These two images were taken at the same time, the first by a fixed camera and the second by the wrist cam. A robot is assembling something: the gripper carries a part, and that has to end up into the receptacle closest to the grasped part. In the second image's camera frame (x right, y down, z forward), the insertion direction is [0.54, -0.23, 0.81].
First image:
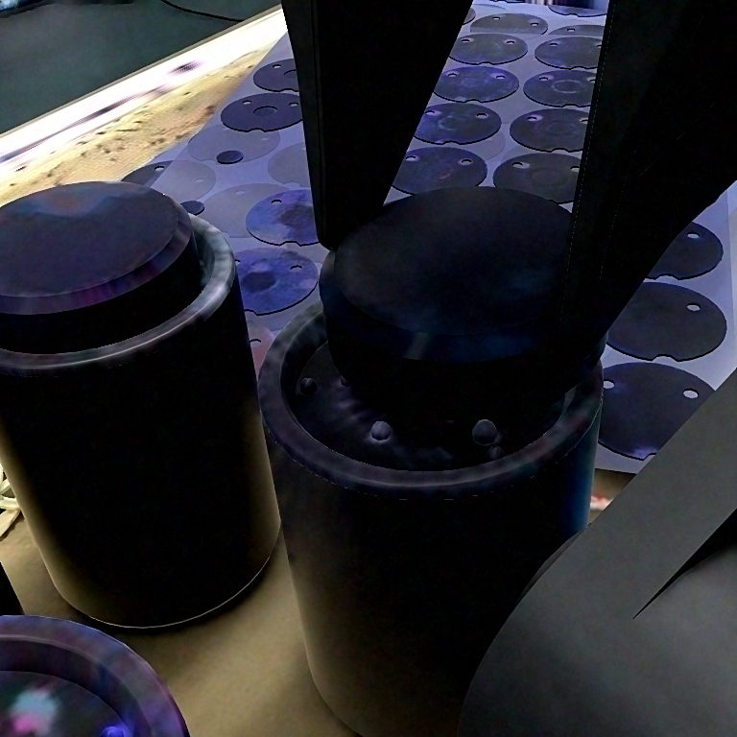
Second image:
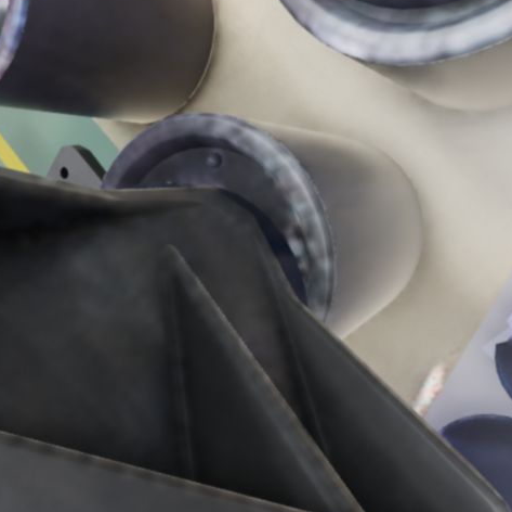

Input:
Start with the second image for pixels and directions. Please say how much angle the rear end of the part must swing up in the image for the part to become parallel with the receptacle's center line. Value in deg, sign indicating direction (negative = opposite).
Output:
-3

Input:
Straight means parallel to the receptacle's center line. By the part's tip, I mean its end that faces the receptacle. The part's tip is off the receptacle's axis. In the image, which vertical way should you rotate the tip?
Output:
Up

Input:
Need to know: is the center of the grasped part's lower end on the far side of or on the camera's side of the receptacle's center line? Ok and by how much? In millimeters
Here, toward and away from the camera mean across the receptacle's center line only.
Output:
1.5 mm to the camera's side

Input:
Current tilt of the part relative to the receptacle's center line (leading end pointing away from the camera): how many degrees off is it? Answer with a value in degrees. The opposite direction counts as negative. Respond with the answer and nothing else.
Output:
-1

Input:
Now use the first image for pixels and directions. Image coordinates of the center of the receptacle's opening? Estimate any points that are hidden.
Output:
(427, 363)

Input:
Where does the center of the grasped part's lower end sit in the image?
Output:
(465, 323)

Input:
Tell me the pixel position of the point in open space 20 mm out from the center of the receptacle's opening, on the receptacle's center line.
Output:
(424, 284)

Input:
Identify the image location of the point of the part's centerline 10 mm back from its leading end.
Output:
(463, 285)

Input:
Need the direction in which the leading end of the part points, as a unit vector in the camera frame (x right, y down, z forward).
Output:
[0.11, 0.75, 0.65]

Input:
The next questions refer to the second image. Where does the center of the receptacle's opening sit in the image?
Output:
(190, 268)

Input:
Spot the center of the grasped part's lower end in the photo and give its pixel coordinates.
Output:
(194, 310)

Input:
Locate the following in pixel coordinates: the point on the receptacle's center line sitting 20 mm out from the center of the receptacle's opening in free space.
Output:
(139, 281)

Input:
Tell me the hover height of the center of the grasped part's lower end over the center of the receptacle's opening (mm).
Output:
5.7

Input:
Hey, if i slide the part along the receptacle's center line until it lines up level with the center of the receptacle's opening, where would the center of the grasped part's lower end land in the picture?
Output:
(207, 305)

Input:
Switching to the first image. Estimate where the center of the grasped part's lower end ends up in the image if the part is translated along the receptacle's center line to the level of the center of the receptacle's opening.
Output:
(466, 344)
